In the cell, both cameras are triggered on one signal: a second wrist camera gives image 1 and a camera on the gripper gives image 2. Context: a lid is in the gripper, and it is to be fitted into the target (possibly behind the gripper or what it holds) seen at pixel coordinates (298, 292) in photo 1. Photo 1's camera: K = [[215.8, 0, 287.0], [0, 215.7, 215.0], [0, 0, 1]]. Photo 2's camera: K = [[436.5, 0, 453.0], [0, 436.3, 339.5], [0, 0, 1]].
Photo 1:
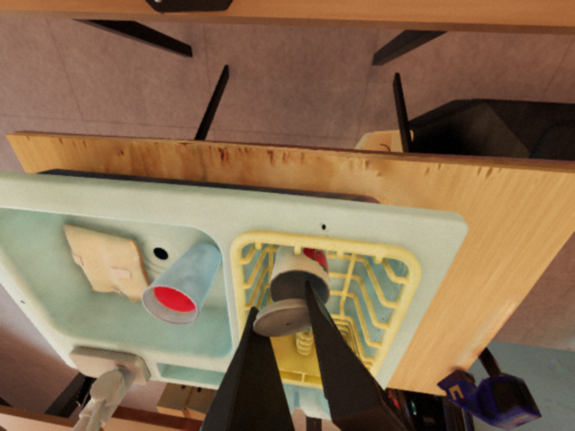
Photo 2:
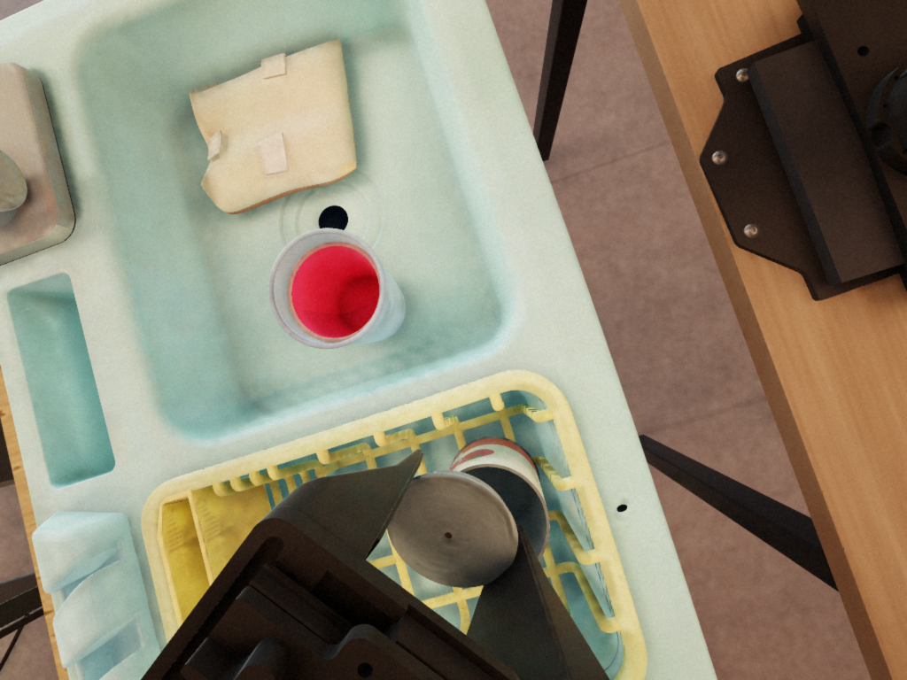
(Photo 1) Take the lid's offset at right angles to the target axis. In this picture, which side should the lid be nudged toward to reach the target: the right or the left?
It should be nudged toward the right.
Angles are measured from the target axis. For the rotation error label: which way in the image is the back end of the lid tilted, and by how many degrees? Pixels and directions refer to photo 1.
Right, 17°
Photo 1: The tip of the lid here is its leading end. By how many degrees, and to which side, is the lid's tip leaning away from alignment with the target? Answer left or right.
17 degrees, left
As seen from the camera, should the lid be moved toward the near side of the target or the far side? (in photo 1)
near
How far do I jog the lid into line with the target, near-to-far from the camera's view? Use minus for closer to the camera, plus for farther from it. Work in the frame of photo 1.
-10.6 mm
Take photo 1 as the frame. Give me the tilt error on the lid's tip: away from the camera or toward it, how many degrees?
Toward the camera, 13°
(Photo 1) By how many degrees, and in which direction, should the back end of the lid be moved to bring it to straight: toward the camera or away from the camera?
13°, toward the camera
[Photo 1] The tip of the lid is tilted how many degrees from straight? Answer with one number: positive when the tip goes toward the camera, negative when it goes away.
+13°
